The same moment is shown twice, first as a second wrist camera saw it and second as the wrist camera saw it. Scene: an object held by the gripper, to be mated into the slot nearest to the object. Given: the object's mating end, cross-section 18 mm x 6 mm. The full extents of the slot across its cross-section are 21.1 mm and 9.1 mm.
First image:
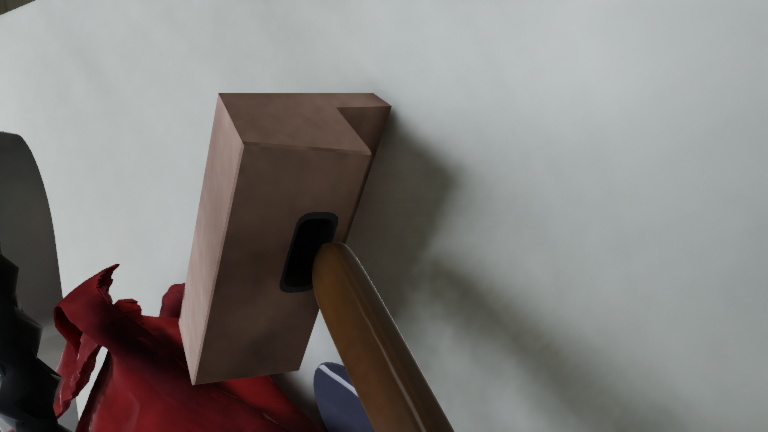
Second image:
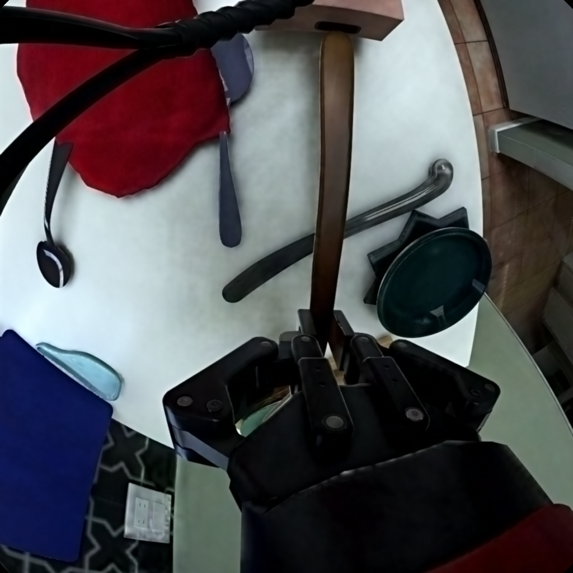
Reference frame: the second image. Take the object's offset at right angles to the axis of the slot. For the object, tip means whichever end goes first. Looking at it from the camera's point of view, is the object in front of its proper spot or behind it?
behind
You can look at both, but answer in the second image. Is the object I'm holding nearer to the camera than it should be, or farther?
It's farther than it should be.
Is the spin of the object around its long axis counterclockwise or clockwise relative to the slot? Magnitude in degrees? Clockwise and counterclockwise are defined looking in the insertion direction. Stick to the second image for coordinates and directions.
Counterclockwise, 2°
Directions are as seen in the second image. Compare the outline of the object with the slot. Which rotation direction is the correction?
Clockwise
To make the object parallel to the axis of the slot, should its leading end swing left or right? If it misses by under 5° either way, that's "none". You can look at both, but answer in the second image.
none
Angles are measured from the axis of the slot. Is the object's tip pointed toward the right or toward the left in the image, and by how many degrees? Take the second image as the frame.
Toward the right, 4°
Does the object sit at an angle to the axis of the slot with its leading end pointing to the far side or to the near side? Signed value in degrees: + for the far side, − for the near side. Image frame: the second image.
1
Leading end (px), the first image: (323, 253)
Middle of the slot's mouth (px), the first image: (308, 254)
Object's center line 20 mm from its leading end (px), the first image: (353, 315)
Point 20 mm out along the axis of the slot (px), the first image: (337, 311)
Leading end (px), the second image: (337, 31)
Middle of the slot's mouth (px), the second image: (337, 27)
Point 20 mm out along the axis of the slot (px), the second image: (339, 57)
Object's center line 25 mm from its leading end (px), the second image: (336, 68)
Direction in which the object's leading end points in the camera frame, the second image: [0.05, -0.92, -0.39]
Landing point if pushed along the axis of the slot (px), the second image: (337, 30)
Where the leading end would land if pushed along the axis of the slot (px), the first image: (322, 251)
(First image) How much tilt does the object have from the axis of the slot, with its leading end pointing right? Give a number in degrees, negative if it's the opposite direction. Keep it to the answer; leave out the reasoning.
2
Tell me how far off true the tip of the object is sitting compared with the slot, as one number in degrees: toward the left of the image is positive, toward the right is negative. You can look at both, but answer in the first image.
-2°
